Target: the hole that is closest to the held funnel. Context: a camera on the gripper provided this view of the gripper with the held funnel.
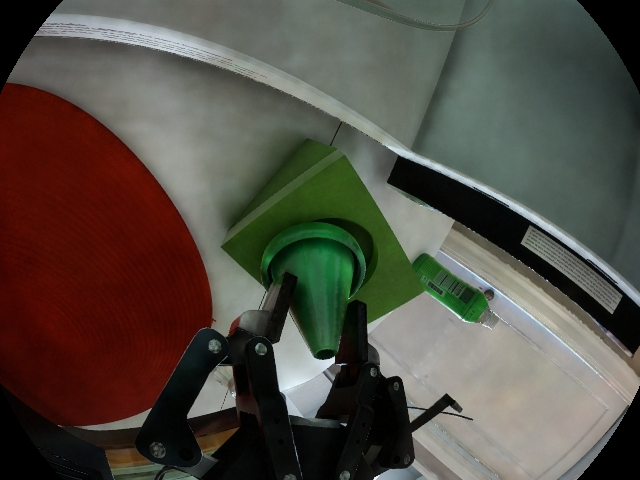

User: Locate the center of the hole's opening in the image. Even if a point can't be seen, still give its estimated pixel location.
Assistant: [328, 264]

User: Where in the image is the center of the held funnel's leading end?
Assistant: [312, 267]

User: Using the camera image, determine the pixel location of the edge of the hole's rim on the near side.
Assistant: [321, 218]

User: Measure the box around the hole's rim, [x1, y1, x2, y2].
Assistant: [277, 218, 377, 301]

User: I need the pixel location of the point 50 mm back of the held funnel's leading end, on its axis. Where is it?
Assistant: [321, 324]

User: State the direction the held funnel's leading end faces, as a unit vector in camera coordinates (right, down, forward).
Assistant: [-0.11, -0.51, 0.85]

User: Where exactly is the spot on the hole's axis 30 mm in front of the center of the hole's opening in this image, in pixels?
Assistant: [335, 294]

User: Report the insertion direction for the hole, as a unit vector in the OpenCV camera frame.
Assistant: [-0.10, -0.50, 0.86]

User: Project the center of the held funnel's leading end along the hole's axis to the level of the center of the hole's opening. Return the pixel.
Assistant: [312, 266]

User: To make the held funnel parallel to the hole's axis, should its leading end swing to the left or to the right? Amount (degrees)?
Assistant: 0°

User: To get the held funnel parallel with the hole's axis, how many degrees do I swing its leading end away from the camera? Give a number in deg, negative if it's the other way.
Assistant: 1

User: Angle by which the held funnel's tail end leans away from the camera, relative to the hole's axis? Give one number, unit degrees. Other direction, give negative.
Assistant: 1

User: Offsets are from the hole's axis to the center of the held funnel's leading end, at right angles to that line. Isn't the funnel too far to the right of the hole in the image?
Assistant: No

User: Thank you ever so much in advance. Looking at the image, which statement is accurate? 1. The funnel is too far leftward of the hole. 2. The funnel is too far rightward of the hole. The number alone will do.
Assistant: 1
